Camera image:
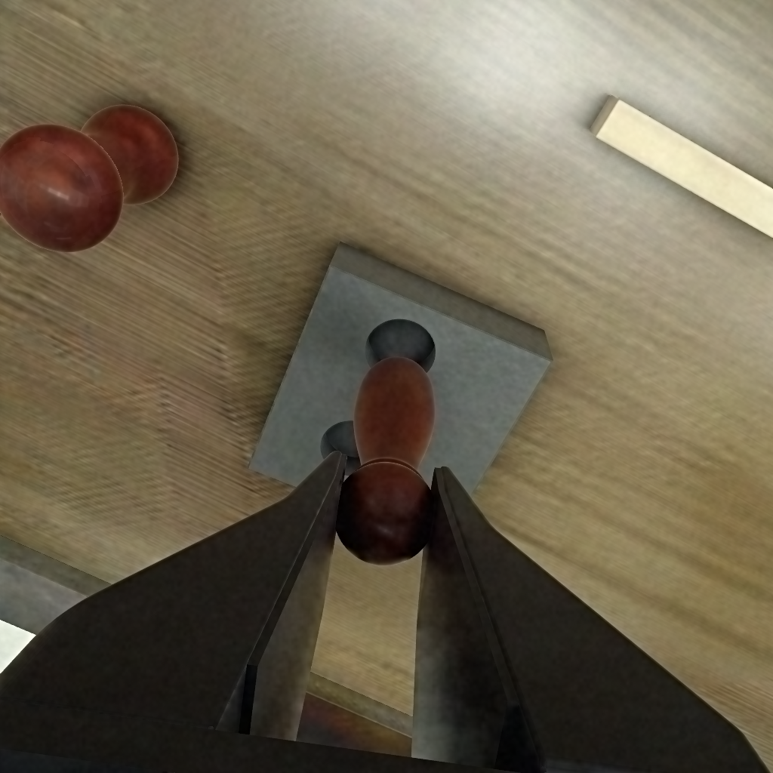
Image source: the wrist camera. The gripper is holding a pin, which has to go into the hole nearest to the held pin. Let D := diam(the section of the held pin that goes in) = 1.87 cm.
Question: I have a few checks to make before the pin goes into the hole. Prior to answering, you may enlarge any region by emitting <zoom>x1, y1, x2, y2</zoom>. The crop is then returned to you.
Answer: <zoom>240, 220, 590, 570</zoom>
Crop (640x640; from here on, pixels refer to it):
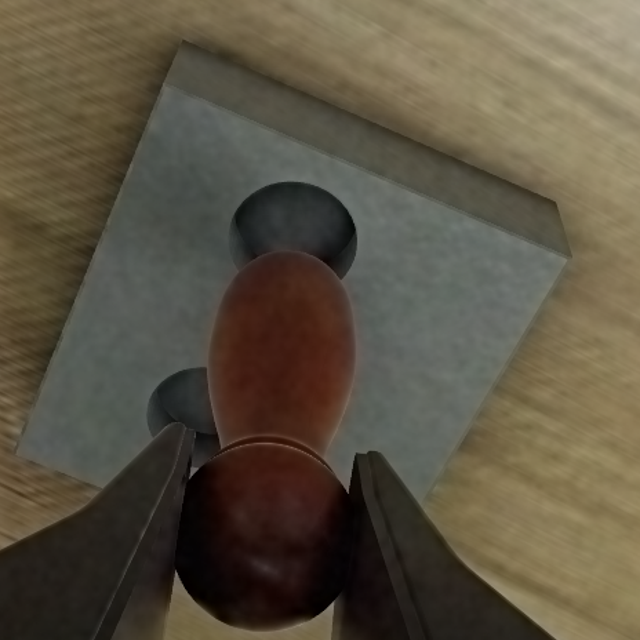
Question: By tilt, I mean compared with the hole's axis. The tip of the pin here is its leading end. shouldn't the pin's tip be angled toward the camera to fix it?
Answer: yes
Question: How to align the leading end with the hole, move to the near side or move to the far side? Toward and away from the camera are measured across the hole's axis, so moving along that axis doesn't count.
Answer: Near side
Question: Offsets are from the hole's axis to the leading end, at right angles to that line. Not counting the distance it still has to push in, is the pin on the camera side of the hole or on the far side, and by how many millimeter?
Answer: On the far side, 1.6 mm.
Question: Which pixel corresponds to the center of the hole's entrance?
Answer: (292, 241)
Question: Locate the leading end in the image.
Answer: (287, 304)
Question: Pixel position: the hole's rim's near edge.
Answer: (300, 182)
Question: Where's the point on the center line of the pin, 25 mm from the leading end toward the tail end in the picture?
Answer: (280, 374)
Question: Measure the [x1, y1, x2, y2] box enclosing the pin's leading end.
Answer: [227, 247, 347, 360]
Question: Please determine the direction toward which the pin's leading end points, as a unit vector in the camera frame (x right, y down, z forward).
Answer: [0.05, -0.34, 0.94]
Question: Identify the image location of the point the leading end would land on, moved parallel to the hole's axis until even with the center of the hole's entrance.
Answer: (294, 251)
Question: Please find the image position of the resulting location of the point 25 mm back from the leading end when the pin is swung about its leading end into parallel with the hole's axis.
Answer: (275, 398)
